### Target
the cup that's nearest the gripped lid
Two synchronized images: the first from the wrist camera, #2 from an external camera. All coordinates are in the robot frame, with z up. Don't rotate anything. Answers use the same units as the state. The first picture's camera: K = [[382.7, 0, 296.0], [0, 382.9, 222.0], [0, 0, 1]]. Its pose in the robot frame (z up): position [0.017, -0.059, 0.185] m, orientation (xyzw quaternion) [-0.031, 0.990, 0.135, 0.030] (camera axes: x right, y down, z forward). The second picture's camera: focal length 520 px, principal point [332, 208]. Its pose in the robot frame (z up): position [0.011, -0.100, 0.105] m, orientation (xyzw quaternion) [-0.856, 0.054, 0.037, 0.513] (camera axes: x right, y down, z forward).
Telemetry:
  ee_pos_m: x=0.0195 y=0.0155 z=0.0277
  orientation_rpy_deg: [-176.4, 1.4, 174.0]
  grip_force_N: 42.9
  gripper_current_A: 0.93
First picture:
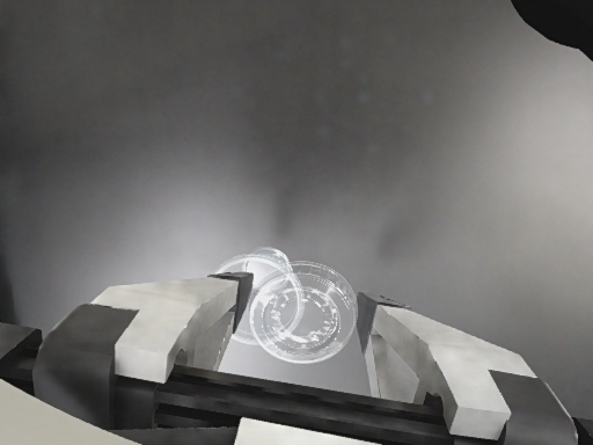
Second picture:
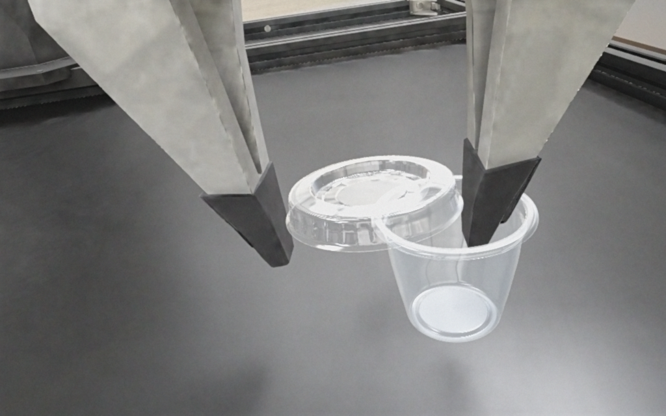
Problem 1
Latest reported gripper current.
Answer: 0.93 A

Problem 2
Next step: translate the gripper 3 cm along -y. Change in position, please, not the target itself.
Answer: x=0.0000 y=-0.0300 z=0.0000
